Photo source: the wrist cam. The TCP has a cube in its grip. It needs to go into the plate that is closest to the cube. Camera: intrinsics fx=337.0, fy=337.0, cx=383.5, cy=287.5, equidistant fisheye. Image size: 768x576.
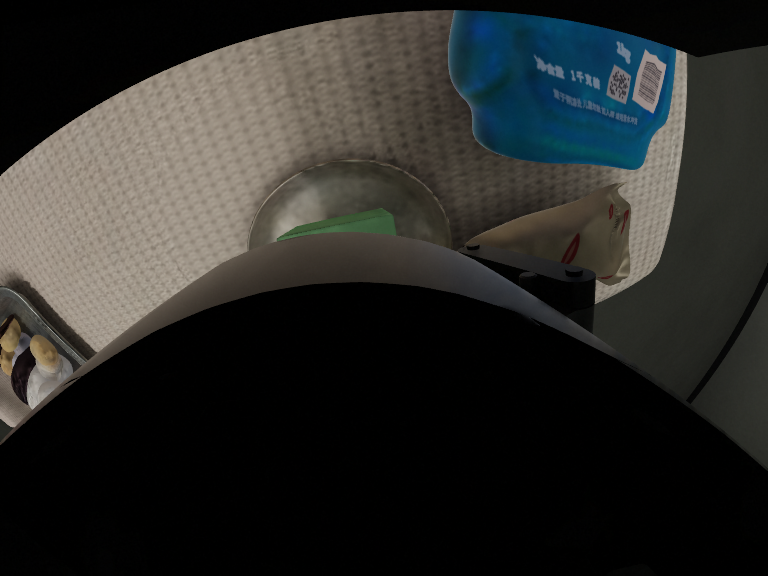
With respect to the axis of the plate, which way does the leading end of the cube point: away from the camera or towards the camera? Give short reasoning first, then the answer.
If it were straight, the cube would be seen about 32° from end-on
It's seen about 12° from end-on
Its back end leans 32 - 12 = 20° towards the camera, so its leading end points away from the camera
Answer: Away
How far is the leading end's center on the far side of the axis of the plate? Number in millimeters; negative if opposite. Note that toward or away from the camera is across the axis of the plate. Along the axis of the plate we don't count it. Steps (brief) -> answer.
Leading end at [347, 258], plate at [351, 262]
Gap along the axis ≈ 25.3 mm
Pushed straight in, it lands at [345, 237]
Its miss has a component of 24.9 px towards the camera
Scale that way ≈ 1.32 px/mm
Offset = 24.9 / 1.32 = 18.9 mm
Answer: -18.9
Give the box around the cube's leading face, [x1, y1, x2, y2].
[295, 207, 397, 307]
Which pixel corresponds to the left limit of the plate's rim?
[251, 271]
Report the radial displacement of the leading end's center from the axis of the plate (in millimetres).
18.9 mm
